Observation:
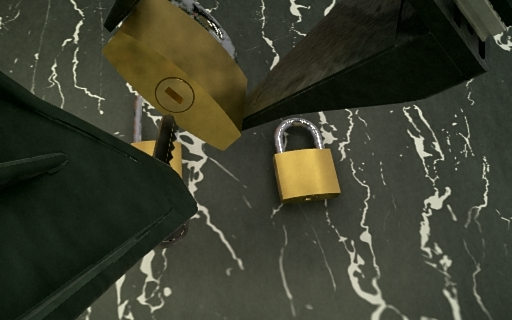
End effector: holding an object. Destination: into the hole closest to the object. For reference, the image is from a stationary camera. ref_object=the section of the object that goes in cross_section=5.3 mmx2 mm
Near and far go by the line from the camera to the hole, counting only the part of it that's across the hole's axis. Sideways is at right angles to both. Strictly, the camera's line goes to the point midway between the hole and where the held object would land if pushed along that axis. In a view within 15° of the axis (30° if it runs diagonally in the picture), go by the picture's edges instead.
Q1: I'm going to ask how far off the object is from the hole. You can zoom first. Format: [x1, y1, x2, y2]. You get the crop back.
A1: [100, 80, 200, 180]
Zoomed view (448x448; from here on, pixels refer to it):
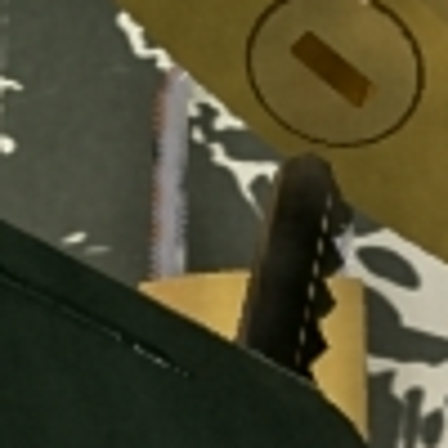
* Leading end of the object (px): (310, 161)
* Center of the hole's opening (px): (334, 70)
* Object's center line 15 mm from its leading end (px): (274, 338)
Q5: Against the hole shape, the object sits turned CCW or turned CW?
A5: CCW
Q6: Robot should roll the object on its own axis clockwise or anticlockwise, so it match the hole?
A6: clockwise
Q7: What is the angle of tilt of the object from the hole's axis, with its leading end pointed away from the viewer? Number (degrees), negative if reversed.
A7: -11
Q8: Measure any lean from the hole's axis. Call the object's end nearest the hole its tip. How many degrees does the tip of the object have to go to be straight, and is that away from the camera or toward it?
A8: 11°, away from the camera
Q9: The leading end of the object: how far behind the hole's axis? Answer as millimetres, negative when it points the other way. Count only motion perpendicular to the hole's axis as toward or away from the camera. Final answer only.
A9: 0.2
